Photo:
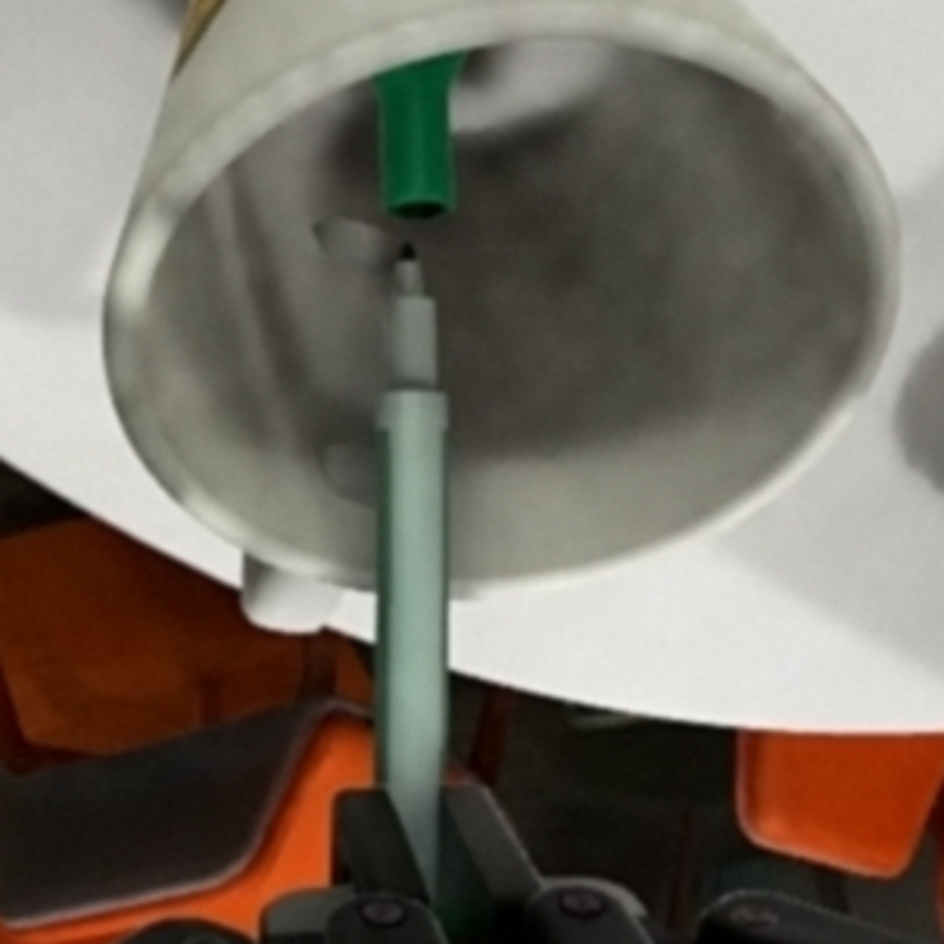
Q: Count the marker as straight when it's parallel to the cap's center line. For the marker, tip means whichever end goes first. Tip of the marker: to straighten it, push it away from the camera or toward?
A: Away
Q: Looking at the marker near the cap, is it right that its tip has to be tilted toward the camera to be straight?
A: No
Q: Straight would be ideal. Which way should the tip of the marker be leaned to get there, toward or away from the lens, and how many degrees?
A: Away from the lens, 4°
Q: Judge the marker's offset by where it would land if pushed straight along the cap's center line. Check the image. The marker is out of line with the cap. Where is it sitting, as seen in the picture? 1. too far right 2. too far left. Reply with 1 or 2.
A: 2
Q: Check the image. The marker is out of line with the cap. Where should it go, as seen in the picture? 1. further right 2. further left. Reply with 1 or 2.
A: 1
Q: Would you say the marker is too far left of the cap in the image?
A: Yes
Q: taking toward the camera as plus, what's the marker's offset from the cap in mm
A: +3.5 mm
